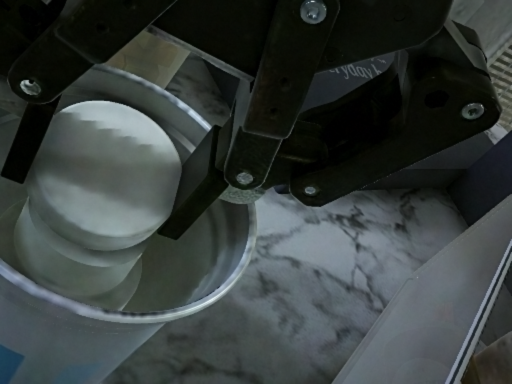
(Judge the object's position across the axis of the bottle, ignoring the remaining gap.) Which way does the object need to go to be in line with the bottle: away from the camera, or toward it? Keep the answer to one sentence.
It needs to go toward the camera.

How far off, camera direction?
7.2 mm too far from the camera.

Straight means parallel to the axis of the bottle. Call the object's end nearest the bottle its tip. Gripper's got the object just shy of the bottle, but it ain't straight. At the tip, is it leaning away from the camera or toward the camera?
Away
